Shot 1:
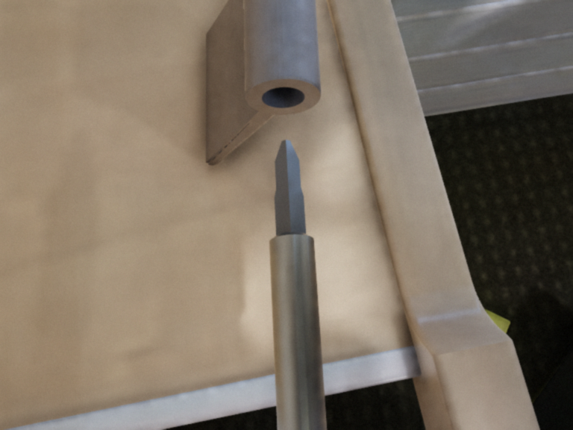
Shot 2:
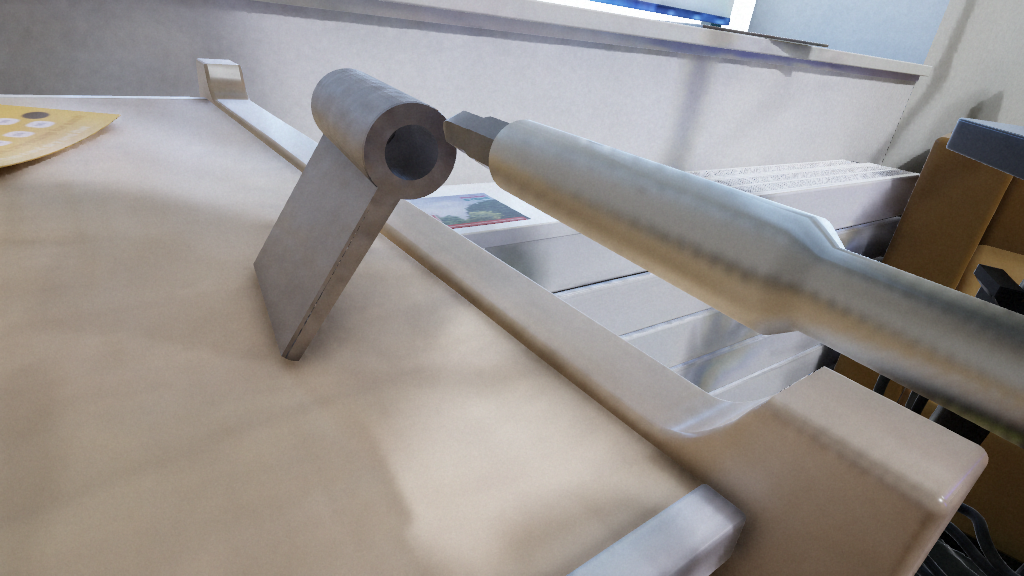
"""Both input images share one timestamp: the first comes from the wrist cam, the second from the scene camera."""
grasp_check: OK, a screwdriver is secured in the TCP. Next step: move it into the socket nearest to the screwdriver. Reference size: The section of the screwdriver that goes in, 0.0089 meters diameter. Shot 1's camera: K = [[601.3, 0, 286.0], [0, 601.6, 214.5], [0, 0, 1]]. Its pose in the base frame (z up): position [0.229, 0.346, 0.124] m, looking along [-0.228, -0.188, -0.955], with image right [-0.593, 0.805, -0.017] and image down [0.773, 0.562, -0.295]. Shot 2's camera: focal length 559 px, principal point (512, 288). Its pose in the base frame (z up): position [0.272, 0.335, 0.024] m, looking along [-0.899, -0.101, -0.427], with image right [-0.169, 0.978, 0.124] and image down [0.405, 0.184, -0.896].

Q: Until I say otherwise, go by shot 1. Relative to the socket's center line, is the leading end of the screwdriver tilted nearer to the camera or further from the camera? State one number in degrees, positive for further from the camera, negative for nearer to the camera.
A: 2
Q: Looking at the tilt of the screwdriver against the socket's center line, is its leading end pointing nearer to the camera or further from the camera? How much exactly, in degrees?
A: further, 2 degrees
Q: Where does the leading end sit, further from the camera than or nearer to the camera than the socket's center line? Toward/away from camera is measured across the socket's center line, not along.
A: nearer
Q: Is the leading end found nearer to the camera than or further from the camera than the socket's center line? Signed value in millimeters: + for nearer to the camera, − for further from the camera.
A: 8
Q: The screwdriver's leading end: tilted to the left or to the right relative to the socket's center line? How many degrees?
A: left, 1 degree
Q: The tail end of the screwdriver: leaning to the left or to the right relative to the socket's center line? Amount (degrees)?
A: right, 1 degree
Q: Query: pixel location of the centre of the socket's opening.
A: (283, 97)
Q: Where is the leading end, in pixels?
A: (286, 141)
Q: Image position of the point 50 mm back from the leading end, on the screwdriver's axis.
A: (299, 389)
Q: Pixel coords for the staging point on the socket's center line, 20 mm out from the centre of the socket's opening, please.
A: (286, 179)
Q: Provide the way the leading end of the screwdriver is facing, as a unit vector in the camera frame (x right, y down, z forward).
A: [-0.05, -0.95, 0.32]
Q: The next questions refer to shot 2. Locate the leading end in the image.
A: (448, 125)
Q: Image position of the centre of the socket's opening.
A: (412, 153)
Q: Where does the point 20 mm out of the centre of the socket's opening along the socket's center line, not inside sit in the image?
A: (457, 186)
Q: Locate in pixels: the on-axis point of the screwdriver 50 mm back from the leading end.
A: (695, 235)
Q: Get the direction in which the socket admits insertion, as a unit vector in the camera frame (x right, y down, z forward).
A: [-0.48, -0.43, 0.77]
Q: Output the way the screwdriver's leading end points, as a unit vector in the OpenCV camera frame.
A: [-0.49, -0.40, 0.77]
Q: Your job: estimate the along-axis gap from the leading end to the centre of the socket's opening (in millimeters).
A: 14 mm
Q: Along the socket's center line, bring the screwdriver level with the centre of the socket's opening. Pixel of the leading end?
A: (415, 107)
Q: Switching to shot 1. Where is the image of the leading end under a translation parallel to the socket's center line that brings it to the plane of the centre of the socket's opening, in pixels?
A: (283, 80)
